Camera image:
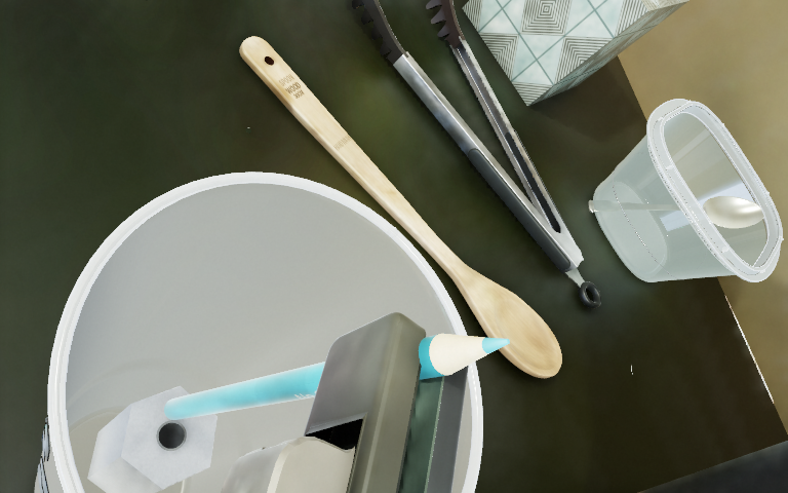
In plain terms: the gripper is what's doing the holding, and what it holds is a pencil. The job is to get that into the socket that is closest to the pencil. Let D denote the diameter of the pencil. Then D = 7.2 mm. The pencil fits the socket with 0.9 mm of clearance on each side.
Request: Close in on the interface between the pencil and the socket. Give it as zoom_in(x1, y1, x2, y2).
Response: zoom_in(100, 360, 210, 470)
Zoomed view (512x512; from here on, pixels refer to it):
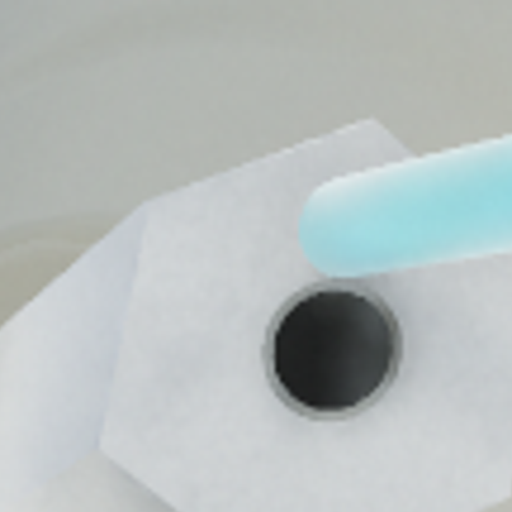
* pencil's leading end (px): (342, 227)
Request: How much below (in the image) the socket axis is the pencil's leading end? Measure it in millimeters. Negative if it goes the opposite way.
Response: -5.1
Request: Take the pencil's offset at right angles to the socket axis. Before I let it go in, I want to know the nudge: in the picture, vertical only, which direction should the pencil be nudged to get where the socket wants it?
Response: Down
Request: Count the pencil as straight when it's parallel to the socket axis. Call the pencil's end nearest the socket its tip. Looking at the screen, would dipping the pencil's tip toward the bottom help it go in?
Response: Yes
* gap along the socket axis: 17.0 mm
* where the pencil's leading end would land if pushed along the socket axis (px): (277, 274)
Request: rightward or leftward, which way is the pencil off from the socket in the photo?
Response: leftward
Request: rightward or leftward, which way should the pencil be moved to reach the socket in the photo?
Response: rightward
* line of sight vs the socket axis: 18°
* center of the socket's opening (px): (333, 349)
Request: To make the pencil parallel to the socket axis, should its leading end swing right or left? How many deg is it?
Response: 4° right
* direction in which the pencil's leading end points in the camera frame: [-0.61, 0.27, 0.75]
